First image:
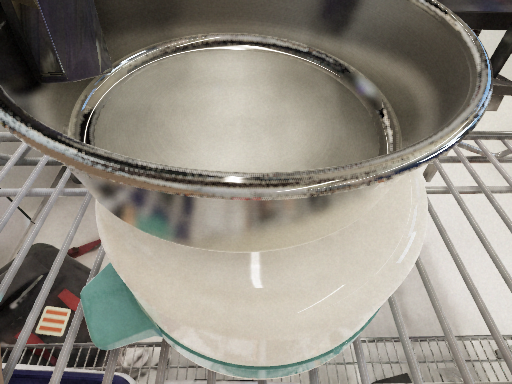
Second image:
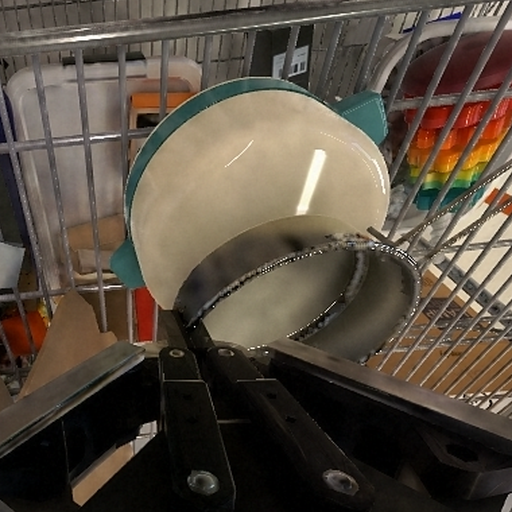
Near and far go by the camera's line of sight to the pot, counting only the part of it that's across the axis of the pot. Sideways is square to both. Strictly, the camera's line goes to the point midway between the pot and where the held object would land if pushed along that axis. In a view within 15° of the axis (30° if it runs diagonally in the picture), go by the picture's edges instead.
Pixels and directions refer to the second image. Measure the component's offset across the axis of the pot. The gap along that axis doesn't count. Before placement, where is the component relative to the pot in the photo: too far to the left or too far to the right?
It's too far to the left.
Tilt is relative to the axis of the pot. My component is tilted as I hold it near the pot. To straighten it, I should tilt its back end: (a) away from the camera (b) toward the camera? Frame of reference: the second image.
b
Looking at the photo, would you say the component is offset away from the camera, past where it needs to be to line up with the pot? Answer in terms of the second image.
Yes
